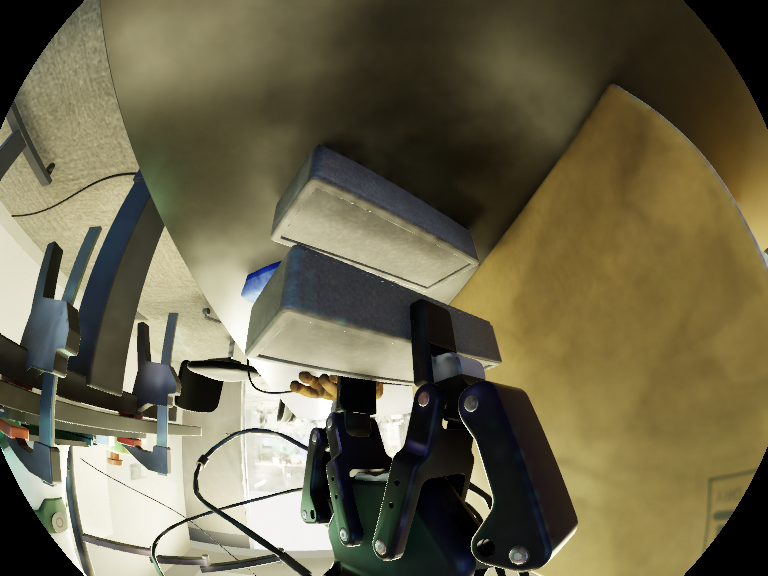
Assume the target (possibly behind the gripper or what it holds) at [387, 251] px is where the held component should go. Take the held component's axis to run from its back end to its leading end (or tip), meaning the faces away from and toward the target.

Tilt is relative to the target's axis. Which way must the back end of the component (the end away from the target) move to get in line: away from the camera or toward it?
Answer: Away from the camera
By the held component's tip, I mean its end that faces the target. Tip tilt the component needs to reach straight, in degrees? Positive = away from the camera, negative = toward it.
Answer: -6.0°
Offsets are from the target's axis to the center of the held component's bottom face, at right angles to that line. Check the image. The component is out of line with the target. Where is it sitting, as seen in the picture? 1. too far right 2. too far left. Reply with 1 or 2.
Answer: 2
